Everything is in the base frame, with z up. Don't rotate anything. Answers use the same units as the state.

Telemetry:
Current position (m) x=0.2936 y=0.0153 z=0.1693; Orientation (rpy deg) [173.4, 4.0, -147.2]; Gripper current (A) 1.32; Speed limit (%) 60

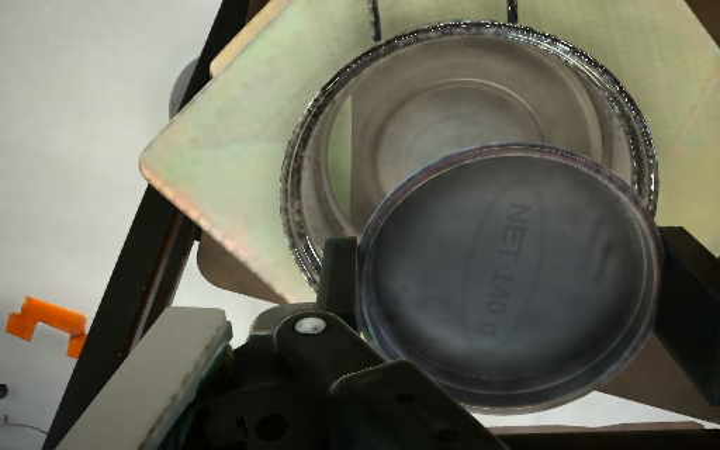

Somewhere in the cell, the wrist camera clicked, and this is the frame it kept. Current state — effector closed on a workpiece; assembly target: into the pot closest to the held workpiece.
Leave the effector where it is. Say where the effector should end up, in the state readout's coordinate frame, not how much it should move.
x=0.2936 y=0.0153 z=0.1693
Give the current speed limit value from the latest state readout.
60%
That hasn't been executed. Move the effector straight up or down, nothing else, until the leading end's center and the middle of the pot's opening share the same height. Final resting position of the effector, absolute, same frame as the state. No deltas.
x=0.2936 y=0.0153 z=0.1354
